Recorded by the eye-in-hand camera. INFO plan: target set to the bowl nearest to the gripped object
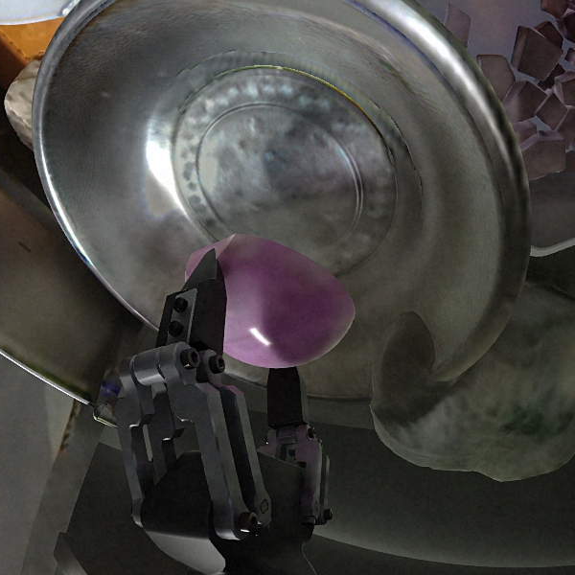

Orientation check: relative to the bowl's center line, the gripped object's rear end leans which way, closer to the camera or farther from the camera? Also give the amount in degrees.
Farther, 5.9°

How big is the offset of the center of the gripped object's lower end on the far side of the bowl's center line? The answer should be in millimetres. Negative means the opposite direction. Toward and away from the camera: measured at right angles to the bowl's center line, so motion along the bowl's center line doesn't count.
-17.1

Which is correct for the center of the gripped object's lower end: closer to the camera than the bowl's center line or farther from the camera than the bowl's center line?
Closer

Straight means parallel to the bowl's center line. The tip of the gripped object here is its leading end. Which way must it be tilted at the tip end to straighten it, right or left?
left

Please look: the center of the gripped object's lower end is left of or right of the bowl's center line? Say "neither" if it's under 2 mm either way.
Right

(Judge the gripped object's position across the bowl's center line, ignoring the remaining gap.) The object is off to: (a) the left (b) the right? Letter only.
b

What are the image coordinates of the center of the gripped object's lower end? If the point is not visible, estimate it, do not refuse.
(268, 291)

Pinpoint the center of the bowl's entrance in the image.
(218, 238)

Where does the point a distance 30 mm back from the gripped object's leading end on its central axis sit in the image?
(242, 340)

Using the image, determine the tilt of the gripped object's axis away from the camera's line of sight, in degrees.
64.4°

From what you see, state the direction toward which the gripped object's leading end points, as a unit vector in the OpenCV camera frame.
[0.42, -0.82, 0.39]

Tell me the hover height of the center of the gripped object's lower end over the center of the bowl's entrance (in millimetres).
30.5 mm

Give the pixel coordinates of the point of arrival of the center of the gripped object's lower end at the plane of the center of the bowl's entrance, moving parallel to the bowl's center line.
(284, 249)

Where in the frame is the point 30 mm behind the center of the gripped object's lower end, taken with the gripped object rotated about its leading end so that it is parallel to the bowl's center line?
(249, 341)

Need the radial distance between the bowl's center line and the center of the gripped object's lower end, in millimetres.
42.6 mm
